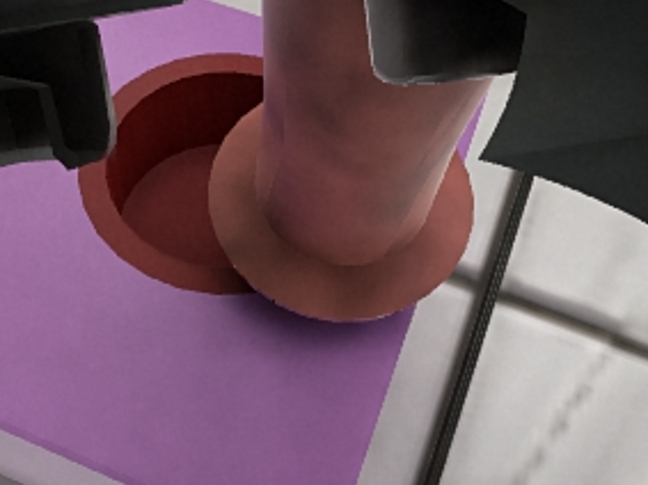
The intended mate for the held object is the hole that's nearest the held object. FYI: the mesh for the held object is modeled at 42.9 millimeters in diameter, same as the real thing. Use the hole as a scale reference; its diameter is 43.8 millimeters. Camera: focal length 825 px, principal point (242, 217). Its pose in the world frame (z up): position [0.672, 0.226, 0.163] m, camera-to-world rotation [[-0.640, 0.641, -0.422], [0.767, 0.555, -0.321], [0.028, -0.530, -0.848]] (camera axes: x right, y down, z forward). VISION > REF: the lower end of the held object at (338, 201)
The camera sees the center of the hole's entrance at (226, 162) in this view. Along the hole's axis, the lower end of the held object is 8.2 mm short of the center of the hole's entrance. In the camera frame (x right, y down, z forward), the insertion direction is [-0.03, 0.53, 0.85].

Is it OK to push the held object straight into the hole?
Not yet. Swing the held object's upper end 6.1° away from the camera, pivoting on its leading end. Move the held object 20.1 mm left and 11.2 mm away from the camera. Then guide it straight in.
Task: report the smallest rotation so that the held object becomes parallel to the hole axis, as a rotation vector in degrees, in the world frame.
[3, -5, 0]
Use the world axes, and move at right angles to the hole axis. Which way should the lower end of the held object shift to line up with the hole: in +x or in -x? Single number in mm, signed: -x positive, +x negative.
-1.5
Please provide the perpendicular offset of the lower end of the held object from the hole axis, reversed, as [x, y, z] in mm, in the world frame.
[1.5, -22.9, 0.0]
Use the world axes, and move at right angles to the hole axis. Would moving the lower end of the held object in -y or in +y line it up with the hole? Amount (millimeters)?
-y, 22.9 mm
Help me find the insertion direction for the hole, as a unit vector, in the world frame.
[0.00, 0.00, -1.00]
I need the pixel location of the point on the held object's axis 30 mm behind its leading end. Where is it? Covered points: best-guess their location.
(364, 99)
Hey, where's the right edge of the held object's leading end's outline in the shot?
(467, 216)
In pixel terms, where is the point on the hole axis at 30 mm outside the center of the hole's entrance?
(229, 46)
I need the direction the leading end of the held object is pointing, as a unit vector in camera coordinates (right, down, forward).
[-0.01, 0.44, 0.90]
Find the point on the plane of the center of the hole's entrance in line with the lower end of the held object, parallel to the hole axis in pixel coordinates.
(332, 227)
